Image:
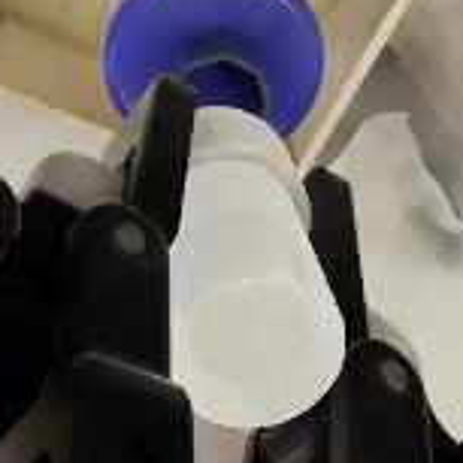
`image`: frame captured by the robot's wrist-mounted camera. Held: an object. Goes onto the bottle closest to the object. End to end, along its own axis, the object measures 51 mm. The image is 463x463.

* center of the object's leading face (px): (212, 182)
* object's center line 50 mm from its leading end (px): (255, 349)
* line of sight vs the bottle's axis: 24°
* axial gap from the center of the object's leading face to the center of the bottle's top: 33.9 mm
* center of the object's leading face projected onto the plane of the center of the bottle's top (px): (204, 102)
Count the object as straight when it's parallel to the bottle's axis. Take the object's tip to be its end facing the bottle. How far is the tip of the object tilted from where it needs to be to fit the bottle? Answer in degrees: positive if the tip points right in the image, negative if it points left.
-4°
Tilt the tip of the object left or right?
Right
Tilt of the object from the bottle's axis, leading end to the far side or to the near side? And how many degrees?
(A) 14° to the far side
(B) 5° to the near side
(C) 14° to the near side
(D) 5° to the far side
D
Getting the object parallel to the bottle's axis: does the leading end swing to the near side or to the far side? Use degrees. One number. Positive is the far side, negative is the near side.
-5
